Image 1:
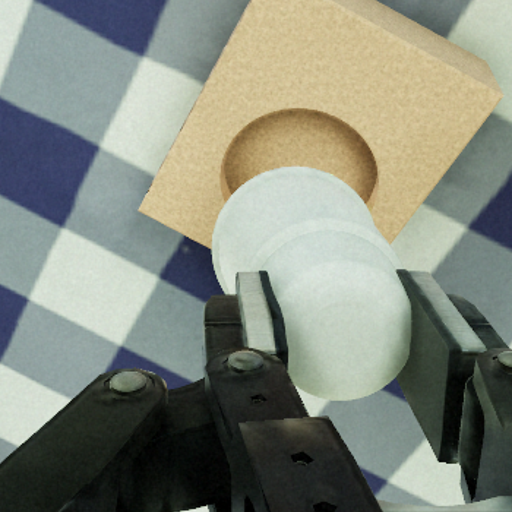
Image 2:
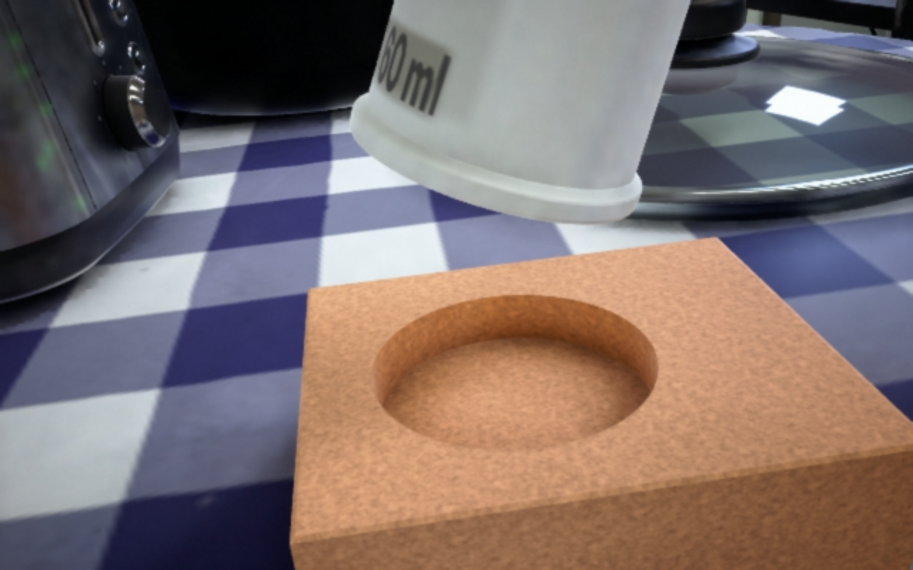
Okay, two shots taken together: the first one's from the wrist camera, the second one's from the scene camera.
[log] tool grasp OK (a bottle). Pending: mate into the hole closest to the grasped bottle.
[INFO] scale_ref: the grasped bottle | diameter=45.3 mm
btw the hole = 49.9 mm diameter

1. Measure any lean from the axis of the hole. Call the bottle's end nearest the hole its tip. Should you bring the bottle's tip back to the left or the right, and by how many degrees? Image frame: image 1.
The right, 9.4°

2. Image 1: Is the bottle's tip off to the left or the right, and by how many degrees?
The left, 9.4°

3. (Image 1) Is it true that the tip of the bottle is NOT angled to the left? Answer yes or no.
no

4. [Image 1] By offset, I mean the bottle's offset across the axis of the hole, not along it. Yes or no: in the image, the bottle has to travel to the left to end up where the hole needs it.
Yes

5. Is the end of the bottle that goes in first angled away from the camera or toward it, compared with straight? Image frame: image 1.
away

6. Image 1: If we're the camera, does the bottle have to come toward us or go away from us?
toward us

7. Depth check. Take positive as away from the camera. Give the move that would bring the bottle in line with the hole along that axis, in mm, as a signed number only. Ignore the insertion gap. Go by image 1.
-2.0
